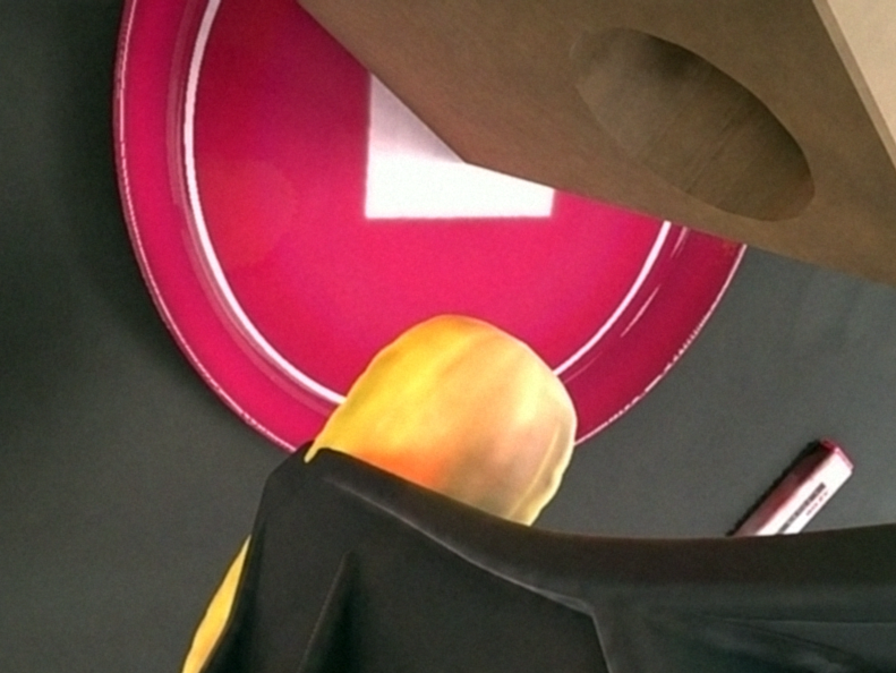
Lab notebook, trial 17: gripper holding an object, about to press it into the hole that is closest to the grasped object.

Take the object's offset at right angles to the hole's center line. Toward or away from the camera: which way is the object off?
Away from the camera

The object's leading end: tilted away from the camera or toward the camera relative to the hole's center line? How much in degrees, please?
0 degrees

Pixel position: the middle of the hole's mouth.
(683, 133)

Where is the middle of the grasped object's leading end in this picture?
(524, 343)

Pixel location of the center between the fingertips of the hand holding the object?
(361, 490)

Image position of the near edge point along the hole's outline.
(728, 73)

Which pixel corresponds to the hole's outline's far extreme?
(653, 172)

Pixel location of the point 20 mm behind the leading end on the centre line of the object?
(443, 449)

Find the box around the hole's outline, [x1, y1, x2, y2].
[569, 27, 814, 221]

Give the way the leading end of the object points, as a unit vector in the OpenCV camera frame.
[0.60, -0.79, -0.16]

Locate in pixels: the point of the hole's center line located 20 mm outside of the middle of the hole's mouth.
(587, 257)

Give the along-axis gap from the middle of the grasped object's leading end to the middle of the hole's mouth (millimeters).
34.1 mm

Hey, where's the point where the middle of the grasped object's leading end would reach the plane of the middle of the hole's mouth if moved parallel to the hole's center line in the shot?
(674, 147)
